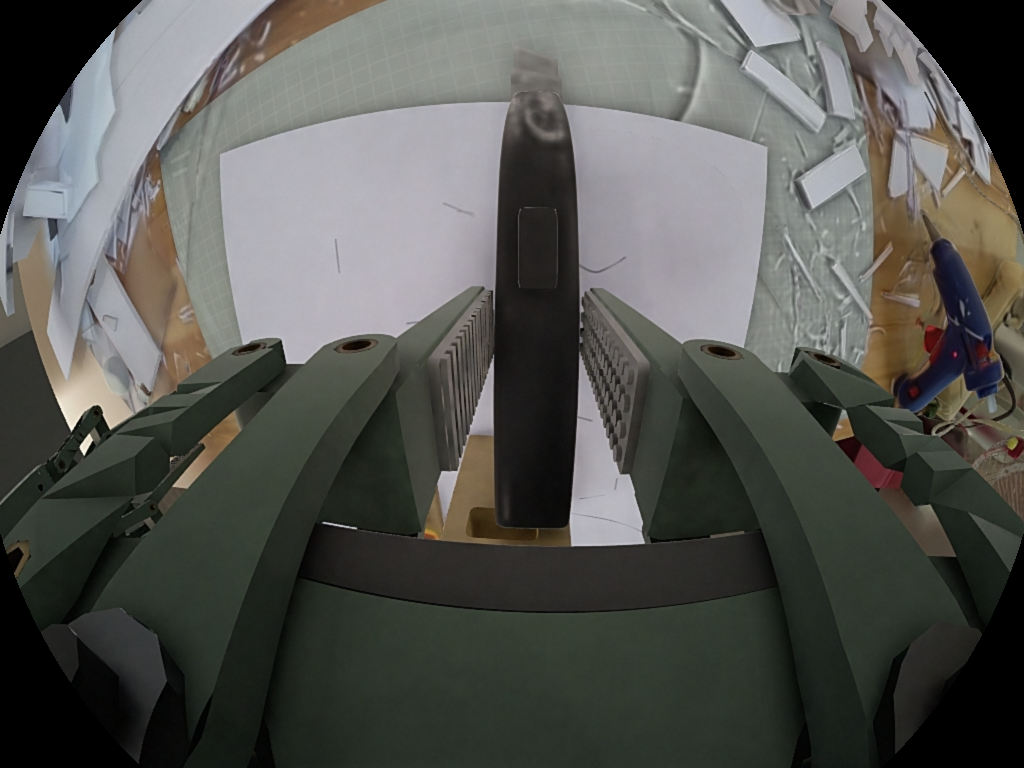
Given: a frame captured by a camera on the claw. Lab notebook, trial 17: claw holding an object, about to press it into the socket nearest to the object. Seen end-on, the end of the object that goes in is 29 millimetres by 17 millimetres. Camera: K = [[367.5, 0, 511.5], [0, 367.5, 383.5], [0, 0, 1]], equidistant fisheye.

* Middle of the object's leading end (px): x=532, y=517
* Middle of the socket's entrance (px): x=502, y=523
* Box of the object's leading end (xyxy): [495, 505, 568, 530]
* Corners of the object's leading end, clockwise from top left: x=499, y=505, x=566, y=507, x=568, y=530, x=495, y=528
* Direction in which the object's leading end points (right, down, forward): [0.00, 0.97, 0.25]
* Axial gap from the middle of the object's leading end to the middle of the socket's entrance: 6.0 mm
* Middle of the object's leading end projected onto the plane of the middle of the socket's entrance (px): x=531, y=527

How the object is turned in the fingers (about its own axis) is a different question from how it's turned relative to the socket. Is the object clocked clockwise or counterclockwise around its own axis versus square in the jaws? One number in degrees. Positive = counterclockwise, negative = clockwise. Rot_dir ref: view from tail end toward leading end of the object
0

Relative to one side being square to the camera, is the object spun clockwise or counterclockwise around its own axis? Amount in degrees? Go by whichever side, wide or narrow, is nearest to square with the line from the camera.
0 deg

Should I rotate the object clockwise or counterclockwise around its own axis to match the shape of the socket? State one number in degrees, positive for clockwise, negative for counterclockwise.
0

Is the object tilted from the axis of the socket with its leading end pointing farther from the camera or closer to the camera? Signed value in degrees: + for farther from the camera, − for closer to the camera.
-12

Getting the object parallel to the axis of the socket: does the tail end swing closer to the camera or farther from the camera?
Closer

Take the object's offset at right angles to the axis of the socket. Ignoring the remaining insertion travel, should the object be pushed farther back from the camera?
Yes.

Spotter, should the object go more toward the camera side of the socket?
No
